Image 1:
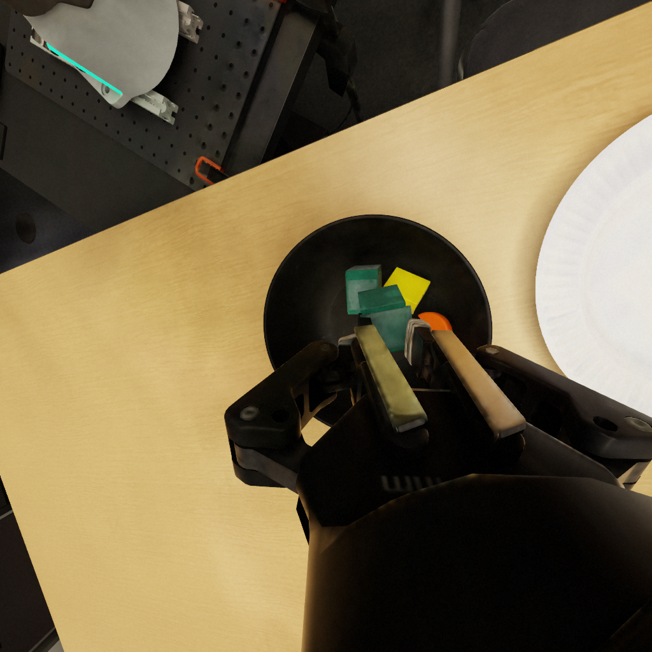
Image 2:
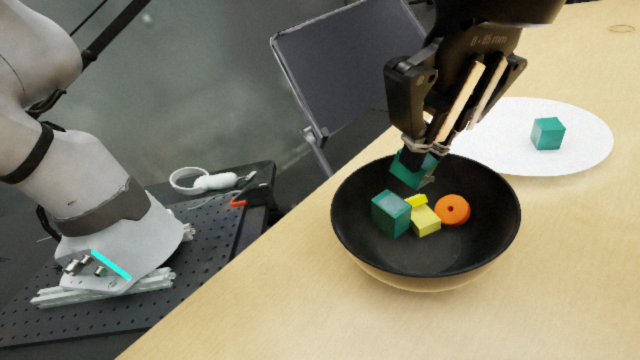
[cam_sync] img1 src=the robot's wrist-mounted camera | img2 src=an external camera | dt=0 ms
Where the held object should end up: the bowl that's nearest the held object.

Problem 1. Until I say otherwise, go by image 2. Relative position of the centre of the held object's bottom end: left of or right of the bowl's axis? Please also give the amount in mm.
Left, 4.2 mm
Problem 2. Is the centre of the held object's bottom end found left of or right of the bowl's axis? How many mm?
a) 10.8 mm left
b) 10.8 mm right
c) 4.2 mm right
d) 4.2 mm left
d
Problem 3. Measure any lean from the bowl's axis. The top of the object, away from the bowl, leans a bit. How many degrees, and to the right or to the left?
24° to the right
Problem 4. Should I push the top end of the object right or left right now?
Left
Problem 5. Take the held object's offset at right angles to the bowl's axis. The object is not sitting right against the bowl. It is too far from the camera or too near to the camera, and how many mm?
Too far from the camera, by 23.3 mm.
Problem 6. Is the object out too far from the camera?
Yes
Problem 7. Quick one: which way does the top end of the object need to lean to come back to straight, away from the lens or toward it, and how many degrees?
Away from the lens, 5°
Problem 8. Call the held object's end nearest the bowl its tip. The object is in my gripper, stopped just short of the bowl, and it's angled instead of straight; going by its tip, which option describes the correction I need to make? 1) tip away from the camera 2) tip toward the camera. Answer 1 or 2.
2
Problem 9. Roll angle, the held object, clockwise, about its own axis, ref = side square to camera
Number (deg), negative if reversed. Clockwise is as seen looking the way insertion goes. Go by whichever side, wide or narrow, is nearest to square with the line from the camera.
16
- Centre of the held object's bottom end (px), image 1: [380, 310]
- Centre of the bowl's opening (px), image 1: [363, 333]
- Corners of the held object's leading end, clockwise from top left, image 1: [357, 291], [396, 283], [402, 327], [366, 334]
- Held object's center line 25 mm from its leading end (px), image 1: [385, 328]
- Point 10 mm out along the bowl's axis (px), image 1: [361, 336]
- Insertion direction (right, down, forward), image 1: [0.30, -0.17, 0.94]
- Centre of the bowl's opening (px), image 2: [414, 199]
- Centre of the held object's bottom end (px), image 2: [408, 176]
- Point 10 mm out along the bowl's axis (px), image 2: [413, 191]
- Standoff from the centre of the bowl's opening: 11.0 mm
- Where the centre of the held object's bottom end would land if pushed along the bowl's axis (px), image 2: [409, 184]
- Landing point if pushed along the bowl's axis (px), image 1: [382, 308]
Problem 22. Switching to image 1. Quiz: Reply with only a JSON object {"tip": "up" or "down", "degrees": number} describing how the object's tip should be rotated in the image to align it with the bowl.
{"tip": "down", "degrees": 20}
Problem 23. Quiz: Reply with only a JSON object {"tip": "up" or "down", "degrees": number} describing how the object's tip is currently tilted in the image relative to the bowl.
{"tip": "up", "degrees": 20}
